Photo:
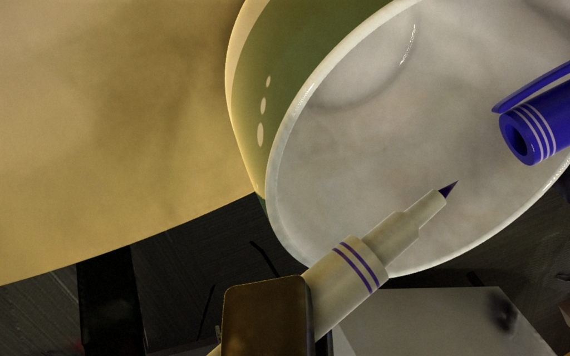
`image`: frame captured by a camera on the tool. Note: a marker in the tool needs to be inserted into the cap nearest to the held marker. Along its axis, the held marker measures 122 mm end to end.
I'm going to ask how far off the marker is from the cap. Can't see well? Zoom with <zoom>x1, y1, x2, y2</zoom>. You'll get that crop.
<zoom>300, 50, 570, 320</zoom>
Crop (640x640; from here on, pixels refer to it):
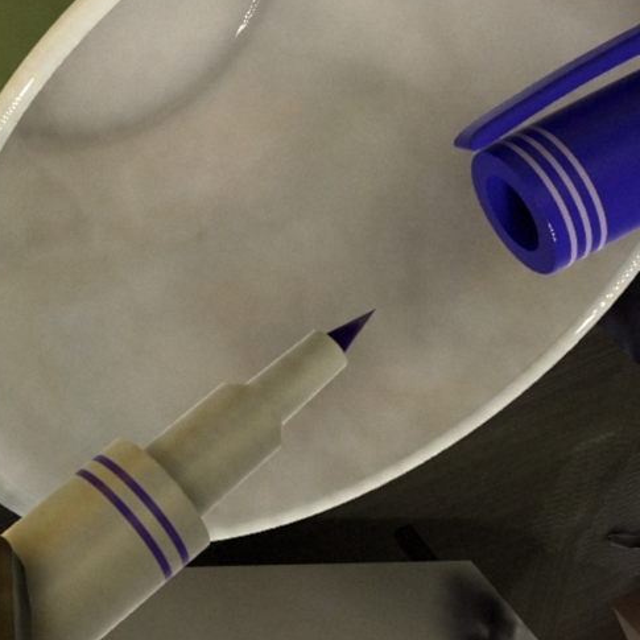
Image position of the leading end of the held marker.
(376, 308)
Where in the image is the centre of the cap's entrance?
(511, 213)
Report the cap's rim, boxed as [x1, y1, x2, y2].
[486, 175, 538, 251]
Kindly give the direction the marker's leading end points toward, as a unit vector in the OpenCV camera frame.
[0.77, -0.60, 0.19]
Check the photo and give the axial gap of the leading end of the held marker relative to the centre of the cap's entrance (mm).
22.7
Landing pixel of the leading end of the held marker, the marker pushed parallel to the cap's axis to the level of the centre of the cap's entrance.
(546, 219)
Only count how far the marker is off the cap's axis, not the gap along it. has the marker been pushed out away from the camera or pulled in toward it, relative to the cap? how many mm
pulled in toward the camera, 8.7 mm
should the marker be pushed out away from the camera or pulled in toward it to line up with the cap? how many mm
pushed out away from the camera, 8.7 mm
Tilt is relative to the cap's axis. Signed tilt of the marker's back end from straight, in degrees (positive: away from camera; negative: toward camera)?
-13°
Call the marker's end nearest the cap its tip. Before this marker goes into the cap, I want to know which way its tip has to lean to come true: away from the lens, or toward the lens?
Toward the lens
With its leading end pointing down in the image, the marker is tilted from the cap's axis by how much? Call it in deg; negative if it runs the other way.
-12
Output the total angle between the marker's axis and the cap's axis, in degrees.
17
